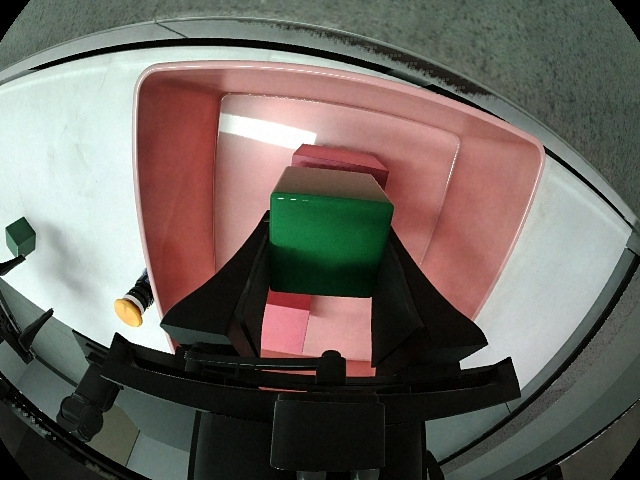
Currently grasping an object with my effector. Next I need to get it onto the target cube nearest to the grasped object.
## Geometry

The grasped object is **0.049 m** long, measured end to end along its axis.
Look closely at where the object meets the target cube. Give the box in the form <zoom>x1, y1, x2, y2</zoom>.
<zoom>250, 100, 460, 310</zoom>
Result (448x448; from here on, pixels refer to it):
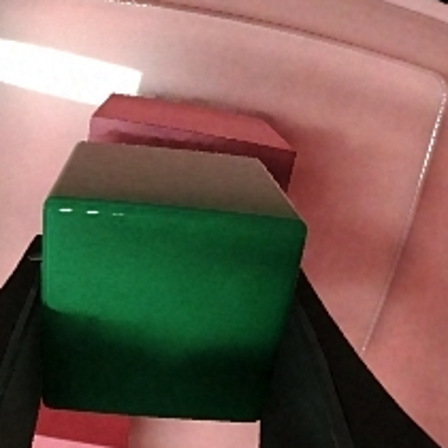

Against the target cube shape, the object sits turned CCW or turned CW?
CCW

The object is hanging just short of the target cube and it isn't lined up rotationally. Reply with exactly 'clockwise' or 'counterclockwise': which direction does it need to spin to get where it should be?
clockwise

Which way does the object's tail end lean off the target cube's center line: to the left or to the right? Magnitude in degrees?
right, 1°

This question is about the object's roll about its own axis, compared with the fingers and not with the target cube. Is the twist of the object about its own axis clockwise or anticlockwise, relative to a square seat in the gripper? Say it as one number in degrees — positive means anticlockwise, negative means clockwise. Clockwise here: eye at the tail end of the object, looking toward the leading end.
0

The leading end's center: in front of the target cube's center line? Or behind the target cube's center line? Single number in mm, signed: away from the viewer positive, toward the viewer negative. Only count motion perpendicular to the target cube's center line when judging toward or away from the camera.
-3.4

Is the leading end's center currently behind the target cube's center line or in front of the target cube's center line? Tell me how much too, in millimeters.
in front, 3.4 mm

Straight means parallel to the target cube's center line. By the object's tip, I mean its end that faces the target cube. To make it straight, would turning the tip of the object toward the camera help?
No

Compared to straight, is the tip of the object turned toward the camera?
Yes

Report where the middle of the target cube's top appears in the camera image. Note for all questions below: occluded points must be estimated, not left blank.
(177, 228)

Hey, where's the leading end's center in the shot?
(160, 232)

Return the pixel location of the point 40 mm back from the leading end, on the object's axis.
(164, 304)

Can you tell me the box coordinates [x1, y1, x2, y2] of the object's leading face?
[68, 139, 261, 316]

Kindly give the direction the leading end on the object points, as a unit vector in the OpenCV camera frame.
[0.00, -0.48, 0.88]

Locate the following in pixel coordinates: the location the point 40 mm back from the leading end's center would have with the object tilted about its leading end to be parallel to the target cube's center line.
(160, 299)

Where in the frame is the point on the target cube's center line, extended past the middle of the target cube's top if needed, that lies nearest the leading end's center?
(178, 243)

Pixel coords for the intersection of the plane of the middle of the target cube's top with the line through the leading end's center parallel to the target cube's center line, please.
(160, 218)
